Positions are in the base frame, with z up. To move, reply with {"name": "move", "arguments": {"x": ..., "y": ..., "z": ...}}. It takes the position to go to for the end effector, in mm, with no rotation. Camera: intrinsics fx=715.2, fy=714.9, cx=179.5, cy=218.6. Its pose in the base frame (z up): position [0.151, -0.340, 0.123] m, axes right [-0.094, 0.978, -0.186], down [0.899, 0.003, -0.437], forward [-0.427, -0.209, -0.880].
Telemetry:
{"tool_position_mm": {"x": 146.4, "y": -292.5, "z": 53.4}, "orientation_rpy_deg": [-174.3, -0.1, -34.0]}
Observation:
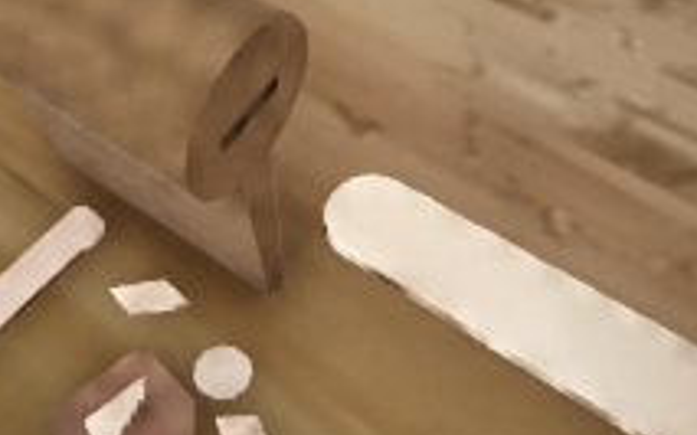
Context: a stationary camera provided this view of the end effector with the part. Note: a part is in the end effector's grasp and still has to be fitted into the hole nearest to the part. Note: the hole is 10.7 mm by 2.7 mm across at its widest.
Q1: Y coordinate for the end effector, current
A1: -292.5
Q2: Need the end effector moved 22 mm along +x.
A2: {"name": "move", "arguments": {"x": 168.4, "y": -292.5, "z": 53.4}}
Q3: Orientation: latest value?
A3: [-174.3, -0.1, -34.0]
